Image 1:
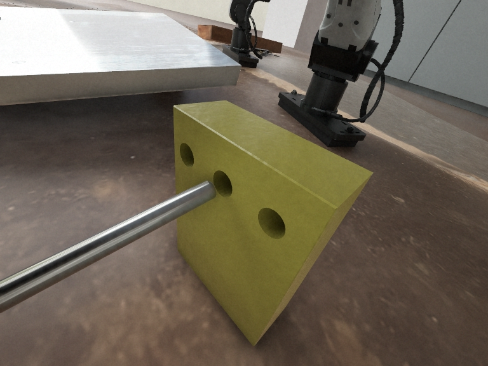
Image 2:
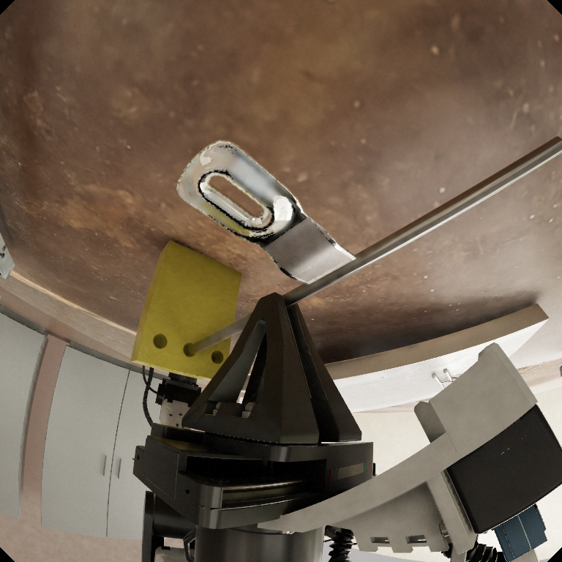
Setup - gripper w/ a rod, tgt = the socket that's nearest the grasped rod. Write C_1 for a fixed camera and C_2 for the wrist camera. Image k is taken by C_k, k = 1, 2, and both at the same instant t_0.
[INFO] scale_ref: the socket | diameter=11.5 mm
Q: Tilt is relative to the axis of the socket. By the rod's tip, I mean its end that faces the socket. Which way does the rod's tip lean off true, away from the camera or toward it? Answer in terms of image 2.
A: Toward
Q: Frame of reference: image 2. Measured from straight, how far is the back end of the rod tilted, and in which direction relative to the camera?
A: 11°, away from the camera
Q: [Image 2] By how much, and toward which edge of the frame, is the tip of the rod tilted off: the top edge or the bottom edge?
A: 8° toward the bottom edge
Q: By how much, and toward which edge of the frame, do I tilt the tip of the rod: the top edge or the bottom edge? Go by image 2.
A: 8° toward the top edge
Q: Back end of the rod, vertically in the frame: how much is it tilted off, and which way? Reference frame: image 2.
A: 8°, up
